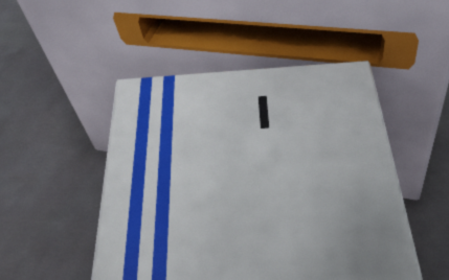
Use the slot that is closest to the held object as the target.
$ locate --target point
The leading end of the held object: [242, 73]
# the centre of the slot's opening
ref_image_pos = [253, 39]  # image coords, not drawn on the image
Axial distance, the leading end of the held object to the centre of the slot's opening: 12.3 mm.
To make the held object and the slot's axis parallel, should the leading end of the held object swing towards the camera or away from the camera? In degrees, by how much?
3 degrees away
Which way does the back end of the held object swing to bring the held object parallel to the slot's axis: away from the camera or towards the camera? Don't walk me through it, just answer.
towards
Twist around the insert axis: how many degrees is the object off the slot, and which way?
4°, clockwise
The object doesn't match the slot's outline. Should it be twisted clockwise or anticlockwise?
anticlockwise
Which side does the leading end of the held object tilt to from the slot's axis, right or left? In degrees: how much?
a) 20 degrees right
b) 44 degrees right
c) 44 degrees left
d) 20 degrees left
d
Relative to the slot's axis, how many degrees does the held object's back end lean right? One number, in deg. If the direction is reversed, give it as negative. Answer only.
+20
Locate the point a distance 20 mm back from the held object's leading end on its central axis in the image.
[246, 152]
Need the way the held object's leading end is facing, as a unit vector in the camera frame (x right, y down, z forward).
[-0.04, -0.83, 0.55]
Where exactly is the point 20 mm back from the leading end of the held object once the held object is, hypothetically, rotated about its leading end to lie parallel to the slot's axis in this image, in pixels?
[214, 141]
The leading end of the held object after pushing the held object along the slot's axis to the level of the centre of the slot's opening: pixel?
[256, 39]
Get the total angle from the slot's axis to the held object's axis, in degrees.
20
